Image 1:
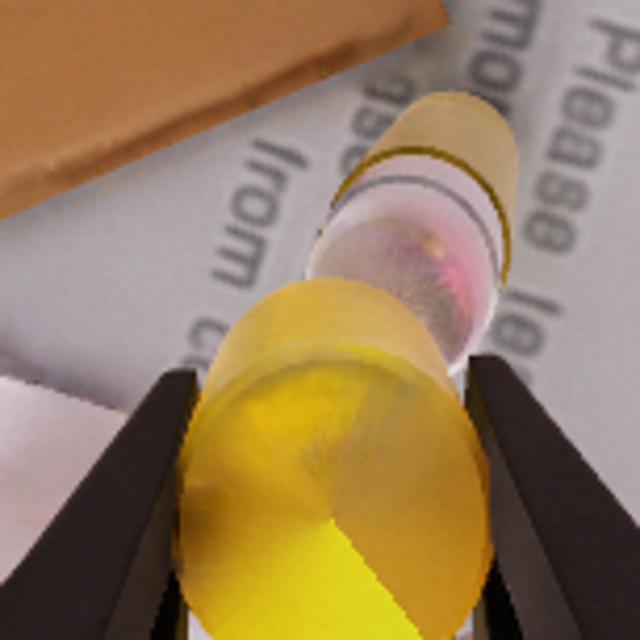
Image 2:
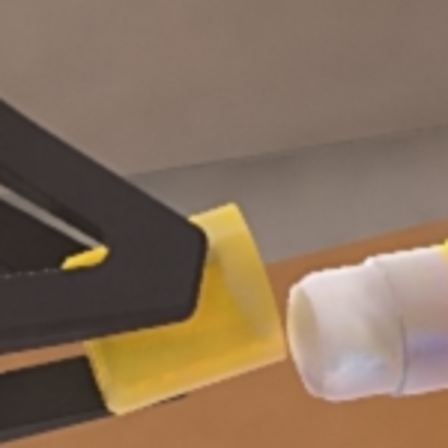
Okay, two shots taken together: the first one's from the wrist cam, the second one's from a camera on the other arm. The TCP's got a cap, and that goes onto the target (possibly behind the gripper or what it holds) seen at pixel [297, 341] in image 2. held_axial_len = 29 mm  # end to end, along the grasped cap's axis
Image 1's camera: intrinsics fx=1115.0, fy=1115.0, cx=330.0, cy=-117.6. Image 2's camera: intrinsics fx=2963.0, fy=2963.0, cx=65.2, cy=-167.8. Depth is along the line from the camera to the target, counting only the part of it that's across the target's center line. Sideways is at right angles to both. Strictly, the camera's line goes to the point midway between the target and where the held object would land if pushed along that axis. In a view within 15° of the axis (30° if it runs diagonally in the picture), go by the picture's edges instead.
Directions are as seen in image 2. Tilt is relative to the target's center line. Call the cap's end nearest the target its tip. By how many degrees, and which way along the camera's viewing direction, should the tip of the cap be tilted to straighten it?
8° away from the camera
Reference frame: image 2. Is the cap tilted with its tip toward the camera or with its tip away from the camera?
It's tilted 8° with its tip toward the camera.
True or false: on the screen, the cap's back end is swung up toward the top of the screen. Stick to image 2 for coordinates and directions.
False
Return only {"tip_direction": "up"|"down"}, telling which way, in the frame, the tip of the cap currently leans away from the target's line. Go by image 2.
{"tip_direction": "up"}
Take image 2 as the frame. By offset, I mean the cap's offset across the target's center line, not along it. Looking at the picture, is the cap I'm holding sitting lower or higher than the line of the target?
higher
